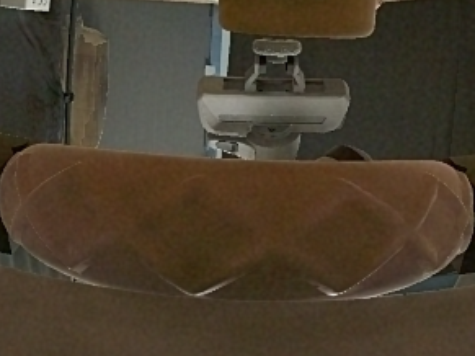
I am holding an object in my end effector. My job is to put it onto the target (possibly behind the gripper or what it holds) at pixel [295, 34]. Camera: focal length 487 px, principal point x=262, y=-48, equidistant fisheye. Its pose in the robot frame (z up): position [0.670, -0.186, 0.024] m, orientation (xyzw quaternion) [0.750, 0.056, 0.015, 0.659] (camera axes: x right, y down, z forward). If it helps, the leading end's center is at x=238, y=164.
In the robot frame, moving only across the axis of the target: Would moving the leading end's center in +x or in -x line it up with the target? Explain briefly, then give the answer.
Move right ≈ 8.4 mm, along [0.99, 0.12, 0.00]
Move away from the camera ≈ 0.0 mm, along [0.12, -0.99, 0.00]
x: 8.4 × 0.99 + 0.0 × 0.12 = 8.3 mm
Answer: +x

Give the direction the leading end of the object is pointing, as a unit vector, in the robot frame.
[0.01, -0.32, -0.95]

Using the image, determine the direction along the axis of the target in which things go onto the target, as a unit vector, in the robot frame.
[0.00, 0.00, -1.00]

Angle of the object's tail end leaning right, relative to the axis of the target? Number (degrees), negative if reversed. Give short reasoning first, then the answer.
Leading end at x=238, y=164
20 mm back along its center line: x=234, y=277
If it were straight, that would be at x=233, y=264
The difference has a component of 2.9 px right
At about 5.82 px/mm, that's 2.9 / 5.82 = 0.5 mm
Its tail end leans asin(0.5 / 20) = 1° that way, so its leading end points left
Answer: 1

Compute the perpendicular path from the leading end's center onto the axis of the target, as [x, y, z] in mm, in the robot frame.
[8.3, 1.0, 0.0]

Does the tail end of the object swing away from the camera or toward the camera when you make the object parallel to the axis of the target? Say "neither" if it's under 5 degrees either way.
Away

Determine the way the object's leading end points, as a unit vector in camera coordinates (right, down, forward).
[0.03, -0.90, 0.44]

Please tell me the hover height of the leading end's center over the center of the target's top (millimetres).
22.9

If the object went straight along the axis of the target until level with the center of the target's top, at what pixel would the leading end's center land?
x=245, y=31

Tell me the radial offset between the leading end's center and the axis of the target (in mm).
8.4
